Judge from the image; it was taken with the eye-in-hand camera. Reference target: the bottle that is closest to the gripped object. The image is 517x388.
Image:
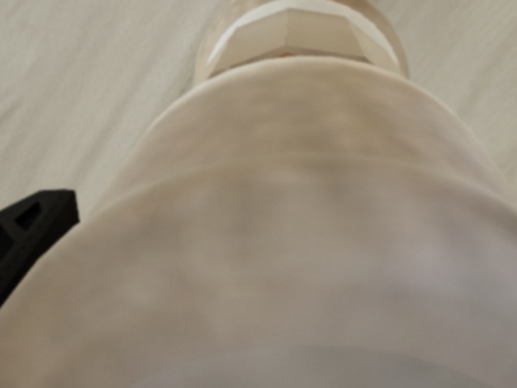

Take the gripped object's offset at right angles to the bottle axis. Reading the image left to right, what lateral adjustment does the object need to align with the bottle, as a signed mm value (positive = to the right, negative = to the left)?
-0.9 mm
